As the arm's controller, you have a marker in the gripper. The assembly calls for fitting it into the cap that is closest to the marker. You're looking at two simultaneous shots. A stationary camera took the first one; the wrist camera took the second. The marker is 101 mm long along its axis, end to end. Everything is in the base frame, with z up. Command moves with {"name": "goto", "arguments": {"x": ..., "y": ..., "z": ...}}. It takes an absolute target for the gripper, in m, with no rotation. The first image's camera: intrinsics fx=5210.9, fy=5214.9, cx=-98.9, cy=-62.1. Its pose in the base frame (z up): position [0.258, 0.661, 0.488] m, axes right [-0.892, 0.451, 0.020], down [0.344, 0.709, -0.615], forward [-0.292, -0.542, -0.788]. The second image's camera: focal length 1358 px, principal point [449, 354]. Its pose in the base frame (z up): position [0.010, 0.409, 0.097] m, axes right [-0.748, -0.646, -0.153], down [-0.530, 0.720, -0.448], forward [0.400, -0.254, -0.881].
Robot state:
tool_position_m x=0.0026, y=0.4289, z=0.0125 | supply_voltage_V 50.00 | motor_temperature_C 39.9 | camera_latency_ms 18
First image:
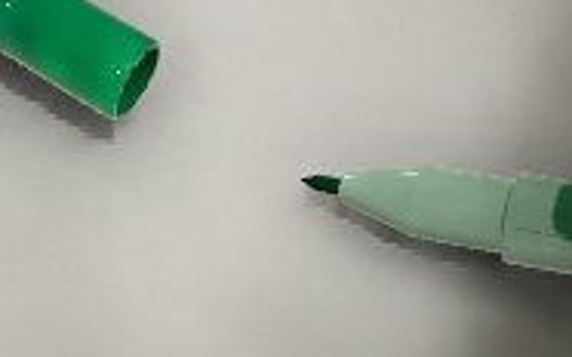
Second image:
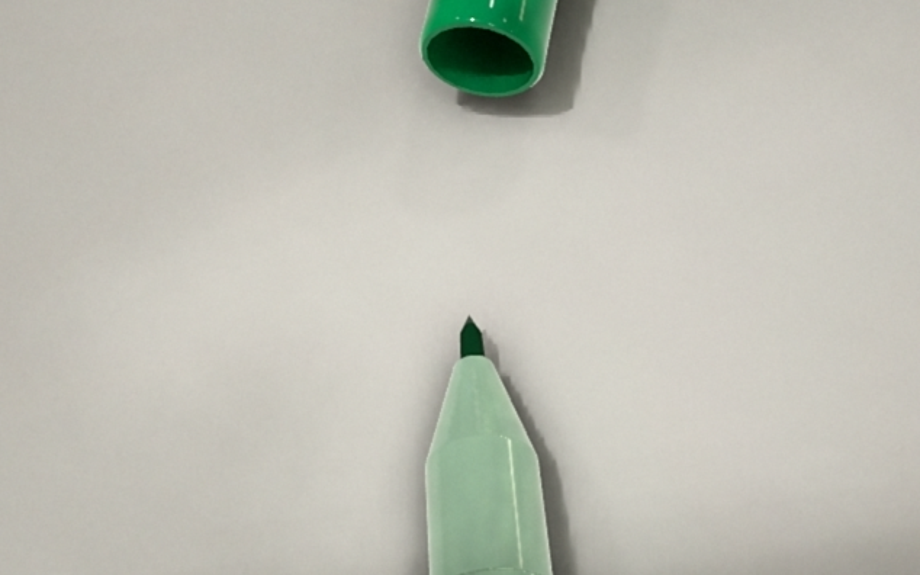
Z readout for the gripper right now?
0.0125 m
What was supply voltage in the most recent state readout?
50.00 V
